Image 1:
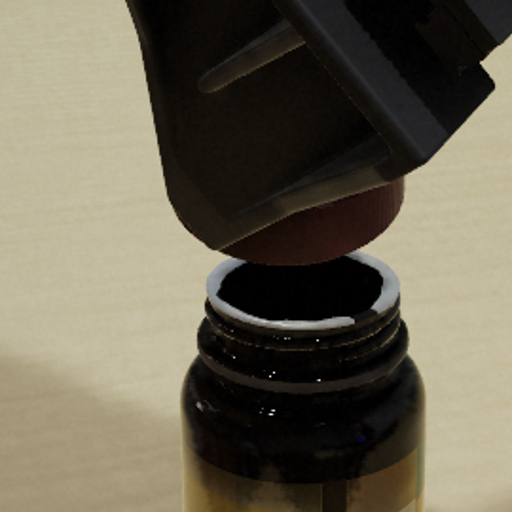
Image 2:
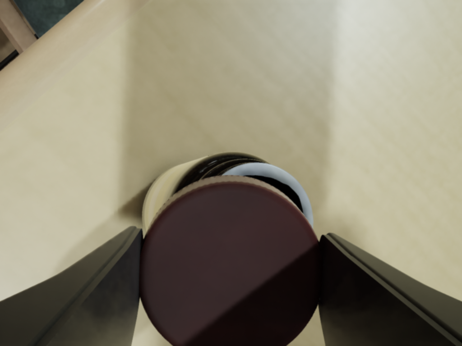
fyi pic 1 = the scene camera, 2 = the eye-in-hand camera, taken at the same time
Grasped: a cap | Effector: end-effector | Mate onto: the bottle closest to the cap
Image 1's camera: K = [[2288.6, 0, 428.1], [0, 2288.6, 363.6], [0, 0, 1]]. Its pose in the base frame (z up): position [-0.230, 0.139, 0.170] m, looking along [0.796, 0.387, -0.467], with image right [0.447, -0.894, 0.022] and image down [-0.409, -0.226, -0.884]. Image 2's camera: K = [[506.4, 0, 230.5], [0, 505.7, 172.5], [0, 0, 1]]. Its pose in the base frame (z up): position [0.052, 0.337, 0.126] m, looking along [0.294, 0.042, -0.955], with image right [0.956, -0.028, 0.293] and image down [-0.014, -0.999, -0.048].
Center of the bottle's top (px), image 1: (302, 282)
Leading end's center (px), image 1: (287, 187)
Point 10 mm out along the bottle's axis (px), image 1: (302, 233)
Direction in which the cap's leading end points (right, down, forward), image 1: [-0.03, 0.71, 0.70]
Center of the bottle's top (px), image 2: (258, 223)
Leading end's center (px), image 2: (229, 261)
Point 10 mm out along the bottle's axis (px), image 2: (270, 224)
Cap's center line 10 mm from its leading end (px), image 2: (231, 273)
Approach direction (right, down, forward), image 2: [-0.29, 0.05, 0.95]
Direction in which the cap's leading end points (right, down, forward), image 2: [-0.04, -0.09, 0.99]
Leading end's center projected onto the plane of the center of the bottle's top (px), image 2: (201, 250)
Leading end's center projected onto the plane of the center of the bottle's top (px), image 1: (288, 328)

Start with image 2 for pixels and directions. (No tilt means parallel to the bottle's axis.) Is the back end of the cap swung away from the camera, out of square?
No

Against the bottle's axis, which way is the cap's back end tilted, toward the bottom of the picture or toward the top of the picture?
Down

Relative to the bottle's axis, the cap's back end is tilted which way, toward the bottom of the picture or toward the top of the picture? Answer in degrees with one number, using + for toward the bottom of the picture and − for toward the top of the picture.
12

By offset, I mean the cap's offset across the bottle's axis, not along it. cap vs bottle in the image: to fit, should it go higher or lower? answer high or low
high

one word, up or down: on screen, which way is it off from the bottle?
down

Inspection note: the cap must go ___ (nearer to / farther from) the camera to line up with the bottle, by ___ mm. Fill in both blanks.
Farther from, 14.9 mm
